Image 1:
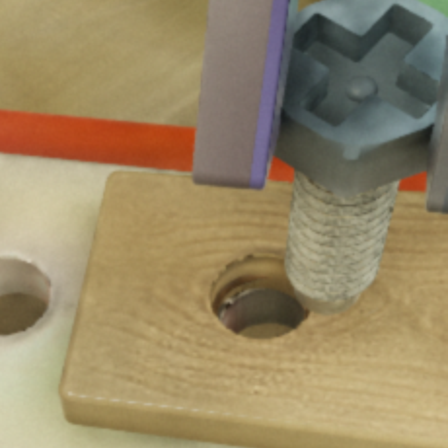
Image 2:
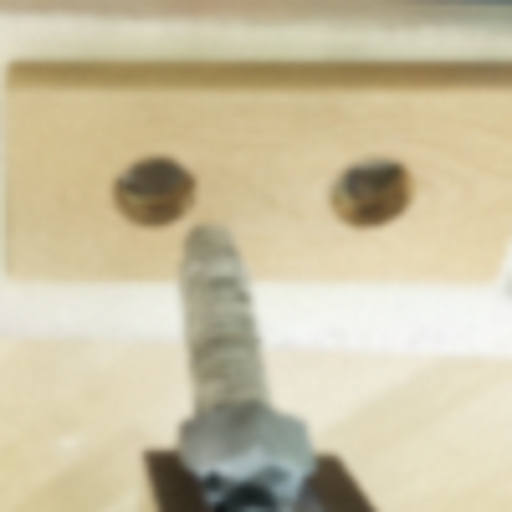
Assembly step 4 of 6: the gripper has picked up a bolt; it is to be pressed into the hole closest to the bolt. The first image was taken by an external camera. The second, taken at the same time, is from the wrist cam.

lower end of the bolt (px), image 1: [327, 288]
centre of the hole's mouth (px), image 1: [261, 295]
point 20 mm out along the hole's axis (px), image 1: [264, 212]
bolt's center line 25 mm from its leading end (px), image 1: [342, 194]
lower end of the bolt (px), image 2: [207, 239]
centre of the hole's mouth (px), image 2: [154, 193]
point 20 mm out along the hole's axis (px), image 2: [161, 269]
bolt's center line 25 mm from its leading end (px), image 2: [224, 354]
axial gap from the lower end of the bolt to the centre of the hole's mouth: 8.3 mm
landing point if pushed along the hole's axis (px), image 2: [203, 209]
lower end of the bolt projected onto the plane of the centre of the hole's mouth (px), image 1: [323, 321]

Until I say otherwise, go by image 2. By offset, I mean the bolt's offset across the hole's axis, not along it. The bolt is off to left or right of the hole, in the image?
Right

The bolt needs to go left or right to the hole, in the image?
Left

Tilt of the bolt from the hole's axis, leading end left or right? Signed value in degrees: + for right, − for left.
0

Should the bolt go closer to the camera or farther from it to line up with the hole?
Closer

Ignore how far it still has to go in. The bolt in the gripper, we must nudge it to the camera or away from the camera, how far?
To the camera, 4.6 mm.

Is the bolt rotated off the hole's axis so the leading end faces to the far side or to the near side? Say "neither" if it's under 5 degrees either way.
near side

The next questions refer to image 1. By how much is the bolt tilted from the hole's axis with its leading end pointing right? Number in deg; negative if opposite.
-1
